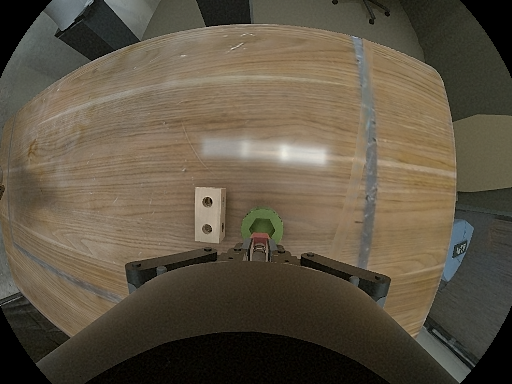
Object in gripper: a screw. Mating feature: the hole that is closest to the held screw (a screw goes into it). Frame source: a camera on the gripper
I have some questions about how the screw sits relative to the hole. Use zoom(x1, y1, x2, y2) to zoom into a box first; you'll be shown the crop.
zoom(210, 190, 310, 290)
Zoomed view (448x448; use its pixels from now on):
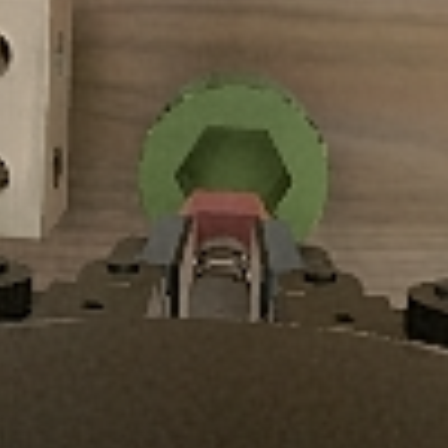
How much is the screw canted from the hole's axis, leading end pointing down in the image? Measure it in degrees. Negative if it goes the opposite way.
-5
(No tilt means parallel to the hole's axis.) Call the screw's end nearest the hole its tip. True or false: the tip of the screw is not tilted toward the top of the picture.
False
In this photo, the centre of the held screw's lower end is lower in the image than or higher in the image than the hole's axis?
Lower
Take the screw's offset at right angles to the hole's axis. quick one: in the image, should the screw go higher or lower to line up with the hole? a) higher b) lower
a
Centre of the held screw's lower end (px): (222, 239)
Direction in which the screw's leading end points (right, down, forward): [0.04, -0.13, 0.99]
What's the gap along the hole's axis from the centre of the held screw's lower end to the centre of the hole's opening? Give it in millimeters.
Unclear from nearly end-on: roughly 17 to 39 mm. A look from the side would help.
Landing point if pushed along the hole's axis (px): (224, 211)
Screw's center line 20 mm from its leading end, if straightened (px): (221, 270)
